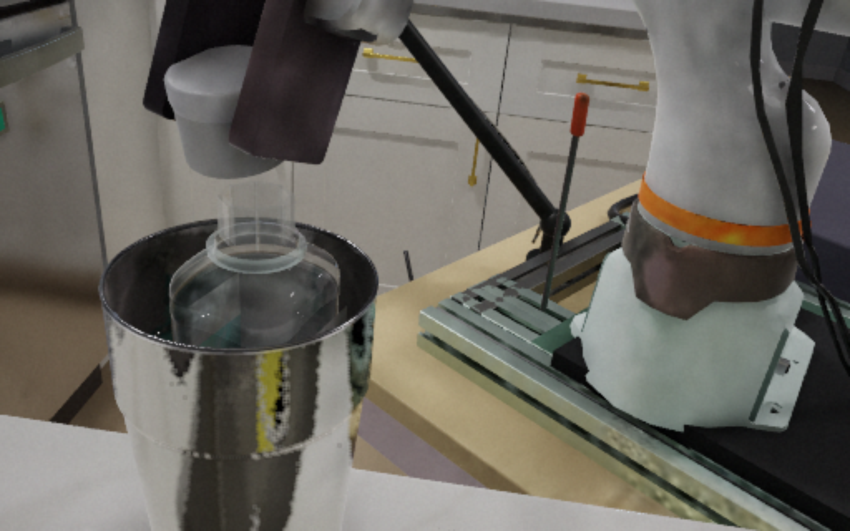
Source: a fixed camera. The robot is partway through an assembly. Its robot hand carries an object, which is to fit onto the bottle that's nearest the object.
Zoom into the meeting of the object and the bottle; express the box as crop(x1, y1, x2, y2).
crop(150, 0, 430, 280)
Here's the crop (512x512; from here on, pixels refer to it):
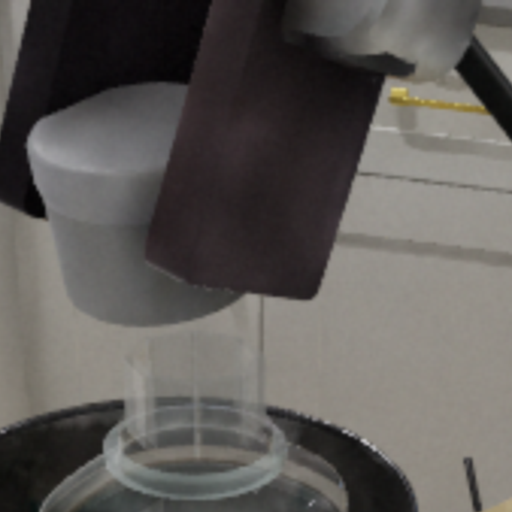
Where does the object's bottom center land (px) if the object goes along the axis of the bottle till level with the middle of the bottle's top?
[169, 388]
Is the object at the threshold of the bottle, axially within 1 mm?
no
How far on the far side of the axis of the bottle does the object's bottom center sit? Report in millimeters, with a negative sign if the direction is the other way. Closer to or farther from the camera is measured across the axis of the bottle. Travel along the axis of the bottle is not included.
-10
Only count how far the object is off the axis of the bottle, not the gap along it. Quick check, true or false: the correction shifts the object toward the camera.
False
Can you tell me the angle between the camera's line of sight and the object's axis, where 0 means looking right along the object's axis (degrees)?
60.1°
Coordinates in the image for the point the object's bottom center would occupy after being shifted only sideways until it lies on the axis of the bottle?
[193, 247]
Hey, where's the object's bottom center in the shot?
[166, 274]
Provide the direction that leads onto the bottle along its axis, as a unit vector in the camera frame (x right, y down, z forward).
[-0.09, 0.88, 0.47]
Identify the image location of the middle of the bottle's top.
[195, 356]
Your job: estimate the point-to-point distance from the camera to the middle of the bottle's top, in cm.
17.9 cm
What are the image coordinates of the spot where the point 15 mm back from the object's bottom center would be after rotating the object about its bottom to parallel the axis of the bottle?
[162, 148]
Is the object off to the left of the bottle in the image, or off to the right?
It's off to the left.
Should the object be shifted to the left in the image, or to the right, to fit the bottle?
It should be shifted to the right.
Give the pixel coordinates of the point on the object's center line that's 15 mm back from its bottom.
[140, 157]
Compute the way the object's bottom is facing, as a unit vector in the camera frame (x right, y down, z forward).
[0.02, 0.76, 0.65]
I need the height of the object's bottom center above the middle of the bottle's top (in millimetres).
15 mm
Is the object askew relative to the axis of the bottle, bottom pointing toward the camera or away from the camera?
away
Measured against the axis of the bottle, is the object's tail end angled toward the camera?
yes
